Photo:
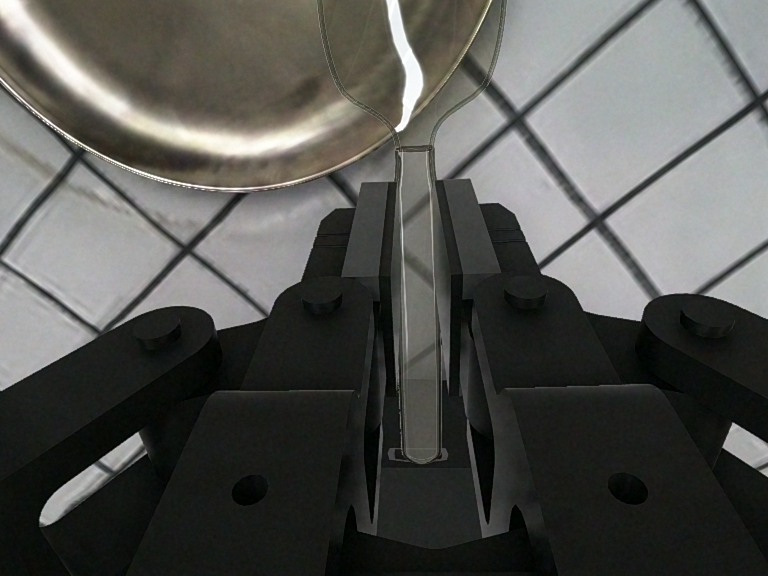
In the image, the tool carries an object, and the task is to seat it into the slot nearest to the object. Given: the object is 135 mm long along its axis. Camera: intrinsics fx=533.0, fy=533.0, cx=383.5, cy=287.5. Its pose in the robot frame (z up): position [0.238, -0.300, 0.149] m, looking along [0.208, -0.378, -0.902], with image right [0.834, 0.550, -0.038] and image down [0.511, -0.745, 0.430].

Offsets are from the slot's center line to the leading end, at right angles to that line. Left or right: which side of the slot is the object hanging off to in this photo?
right
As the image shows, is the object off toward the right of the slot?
Yes
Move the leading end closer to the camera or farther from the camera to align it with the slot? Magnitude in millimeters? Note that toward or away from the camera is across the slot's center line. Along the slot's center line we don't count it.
Farther, 4 mm
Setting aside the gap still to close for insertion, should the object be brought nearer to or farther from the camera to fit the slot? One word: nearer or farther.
farther
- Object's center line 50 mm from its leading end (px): [417, 305]
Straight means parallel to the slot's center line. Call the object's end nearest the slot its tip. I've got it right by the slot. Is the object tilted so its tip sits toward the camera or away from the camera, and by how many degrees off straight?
Tip away from the camera, 4.7°
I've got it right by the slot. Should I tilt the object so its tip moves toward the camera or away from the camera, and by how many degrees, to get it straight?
Tip toward the camera, 4.7°
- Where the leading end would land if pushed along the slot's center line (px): [421, 465]
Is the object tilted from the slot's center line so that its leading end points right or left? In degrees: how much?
Right, 1.2°
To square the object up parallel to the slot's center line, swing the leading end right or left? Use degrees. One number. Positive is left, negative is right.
1.2
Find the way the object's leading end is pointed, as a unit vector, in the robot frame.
[0.59, -0.80, -0.08]
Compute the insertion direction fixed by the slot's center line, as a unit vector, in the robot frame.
[0.58, -0.82, 0.00]
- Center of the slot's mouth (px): [417, 454]
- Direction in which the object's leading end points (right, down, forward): [0.06, 0.86, 0.50]
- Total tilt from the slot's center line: 4.9°
